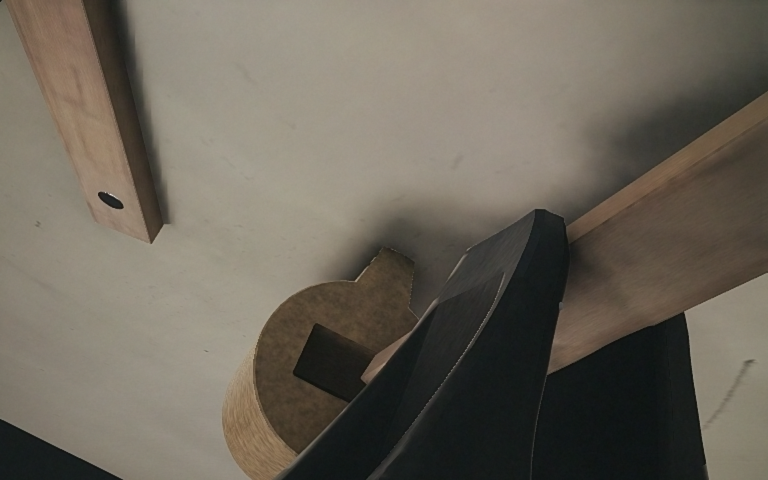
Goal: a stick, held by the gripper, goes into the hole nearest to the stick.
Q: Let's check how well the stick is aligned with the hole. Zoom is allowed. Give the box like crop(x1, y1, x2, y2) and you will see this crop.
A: crop(250, 130, 600, 480)
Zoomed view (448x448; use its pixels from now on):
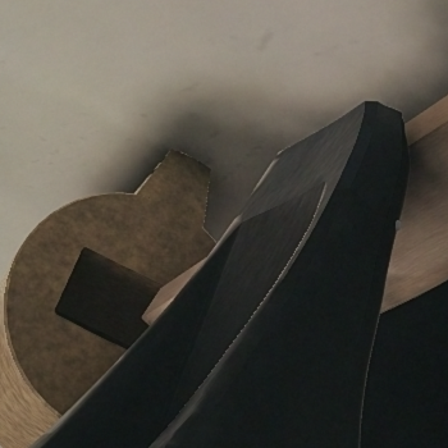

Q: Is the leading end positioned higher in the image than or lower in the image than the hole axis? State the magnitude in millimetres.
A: lower, 5 mm

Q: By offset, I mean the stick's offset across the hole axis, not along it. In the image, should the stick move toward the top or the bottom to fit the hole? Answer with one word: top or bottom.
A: top

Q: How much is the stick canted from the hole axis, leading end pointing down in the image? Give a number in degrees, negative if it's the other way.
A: 6

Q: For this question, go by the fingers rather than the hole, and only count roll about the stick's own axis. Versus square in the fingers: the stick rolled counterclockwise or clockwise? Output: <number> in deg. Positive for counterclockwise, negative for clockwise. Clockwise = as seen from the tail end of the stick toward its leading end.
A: -13

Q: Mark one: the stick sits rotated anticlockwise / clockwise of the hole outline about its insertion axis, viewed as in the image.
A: clockwise

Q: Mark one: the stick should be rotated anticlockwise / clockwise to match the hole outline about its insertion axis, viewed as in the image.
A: anticlockwise

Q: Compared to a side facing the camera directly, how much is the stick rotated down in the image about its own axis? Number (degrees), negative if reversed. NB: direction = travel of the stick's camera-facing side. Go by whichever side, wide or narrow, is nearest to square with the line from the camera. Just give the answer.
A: 24
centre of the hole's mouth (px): (130, 309)
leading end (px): (190, 337)
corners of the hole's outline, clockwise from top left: (83, 245), (203, 305), (178, 374), (52, 313)
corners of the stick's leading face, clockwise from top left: (160, 287), (238, 356), (220, 389), (139, 318)
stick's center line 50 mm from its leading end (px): (398, 218)
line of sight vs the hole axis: 22°
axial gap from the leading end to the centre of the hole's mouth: 5 mm
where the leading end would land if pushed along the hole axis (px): (180, 343)
